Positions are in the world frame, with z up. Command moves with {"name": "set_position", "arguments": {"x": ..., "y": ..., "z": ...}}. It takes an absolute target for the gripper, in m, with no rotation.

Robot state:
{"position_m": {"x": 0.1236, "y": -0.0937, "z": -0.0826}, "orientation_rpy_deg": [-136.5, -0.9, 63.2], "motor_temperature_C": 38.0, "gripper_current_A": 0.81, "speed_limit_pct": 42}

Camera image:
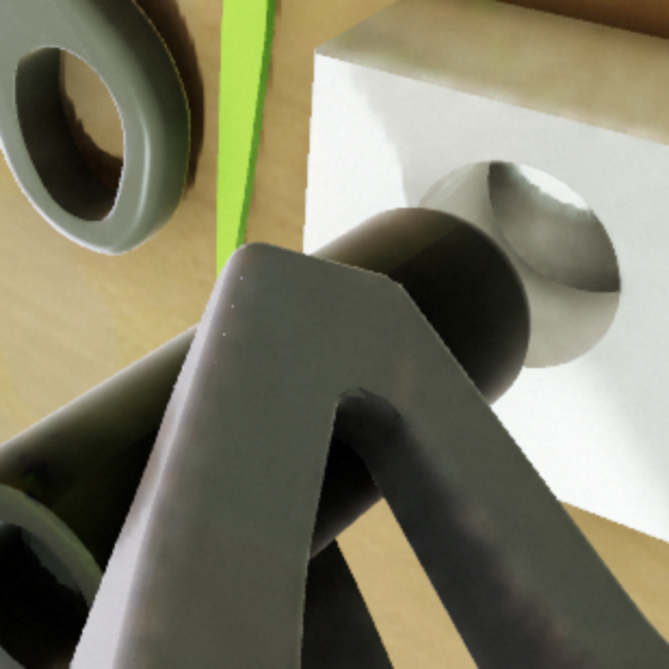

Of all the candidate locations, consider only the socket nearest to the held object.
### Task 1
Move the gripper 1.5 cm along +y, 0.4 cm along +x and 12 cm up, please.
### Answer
{"name": "set_position", "arguments": {"x": 0.1276, "y": -0.0787, "z": 0.0374}}

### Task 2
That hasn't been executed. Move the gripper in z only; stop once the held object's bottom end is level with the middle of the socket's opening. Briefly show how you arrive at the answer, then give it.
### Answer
Now at {"x": 0.1236, "y": -0.0937, "z": -0.0826}
Move by {"x": 0.0000, "y": 0.0000, "z": -0.0113}
x: 0.1236 + 0.0000 = 0.1236
y: -0.0937 + 0.0000 = -0.0937
z: -0.0826 - 0.0113 = -0.0939
=> {"name": "set_position", "arguments": {"x": 0.1236, "y": -0.0937, "z": -0.0939}}

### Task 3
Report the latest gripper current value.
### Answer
0.81 A
